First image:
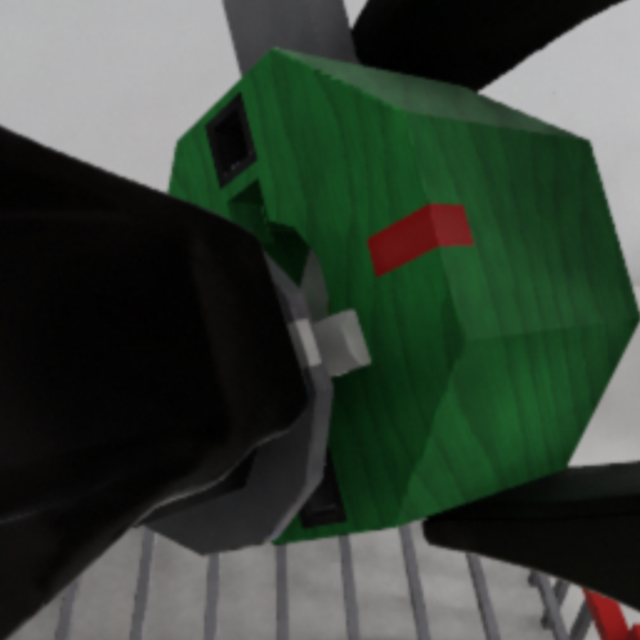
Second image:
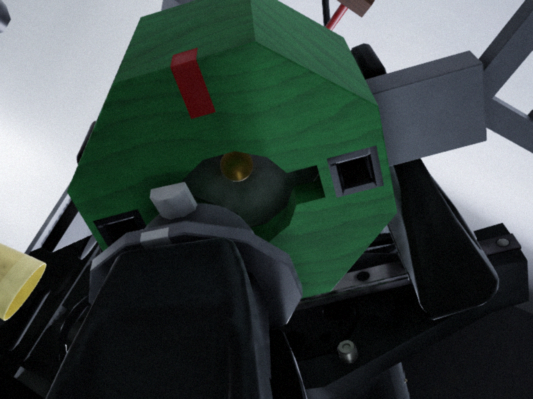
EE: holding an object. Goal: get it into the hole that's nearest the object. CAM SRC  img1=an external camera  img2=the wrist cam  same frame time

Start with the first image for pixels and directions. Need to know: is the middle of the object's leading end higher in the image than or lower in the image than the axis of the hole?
lower

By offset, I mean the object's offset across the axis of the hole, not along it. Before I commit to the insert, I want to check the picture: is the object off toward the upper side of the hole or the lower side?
It's off toward the lower side in the picture.

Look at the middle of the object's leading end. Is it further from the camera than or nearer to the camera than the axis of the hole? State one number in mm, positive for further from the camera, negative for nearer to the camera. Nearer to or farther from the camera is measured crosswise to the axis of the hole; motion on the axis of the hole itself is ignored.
-4.1

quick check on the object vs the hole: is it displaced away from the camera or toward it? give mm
toward the camera, 4.1 mm

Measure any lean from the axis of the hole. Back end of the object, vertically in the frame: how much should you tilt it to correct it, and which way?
1.9°, up

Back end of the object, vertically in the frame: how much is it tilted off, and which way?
1.9°, down

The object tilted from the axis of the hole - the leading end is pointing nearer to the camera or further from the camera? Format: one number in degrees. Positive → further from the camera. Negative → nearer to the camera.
12.2

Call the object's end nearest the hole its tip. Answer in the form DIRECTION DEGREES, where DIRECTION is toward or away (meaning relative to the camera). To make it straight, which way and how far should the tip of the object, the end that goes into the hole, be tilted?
toward 12.2

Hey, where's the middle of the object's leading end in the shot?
(269, 373)

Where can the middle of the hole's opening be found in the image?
(272, 310)

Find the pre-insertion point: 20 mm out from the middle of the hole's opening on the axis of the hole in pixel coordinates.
(145, 320)

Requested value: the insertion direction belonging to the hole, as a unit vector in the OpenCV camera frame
[0.73, -0.13, 0.67]

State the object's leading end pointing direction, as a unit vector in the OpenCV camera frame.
[0.57, -0.15, 0.81]

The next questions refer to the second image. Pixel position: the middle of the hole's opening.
(238, 203)

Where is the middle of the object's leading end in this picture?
(200, 235)

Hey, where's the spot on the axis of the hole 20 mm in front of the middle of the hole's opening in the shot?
(239, 266)

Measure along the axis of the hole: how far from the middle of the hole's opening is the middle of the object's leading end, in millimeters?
4.8 mm

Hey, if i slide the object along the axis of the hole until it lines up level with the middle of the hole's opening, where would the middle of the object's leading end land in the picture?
(201, 221)

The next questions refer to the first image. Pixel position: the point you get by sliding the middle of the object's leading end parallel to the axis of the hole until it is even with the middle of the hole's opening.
(297, 369)
